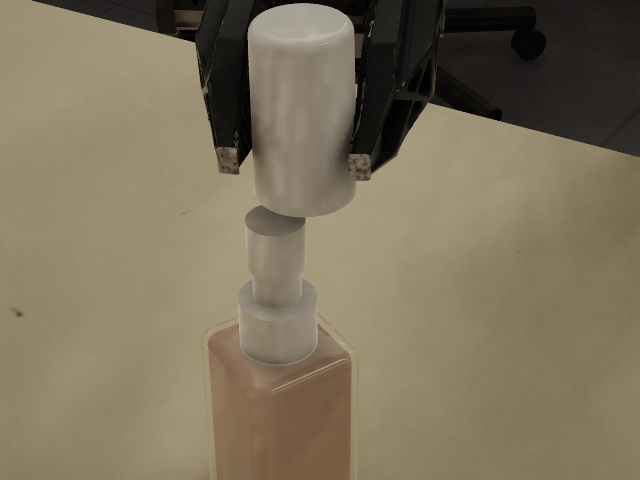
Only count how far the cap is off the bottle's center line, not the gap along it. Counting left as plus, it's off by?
-7 mm
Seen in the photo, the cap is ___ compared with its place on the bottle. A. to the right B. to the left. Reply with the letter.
A
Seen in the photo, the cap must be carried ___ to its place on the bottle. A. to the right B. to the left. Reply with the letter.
B
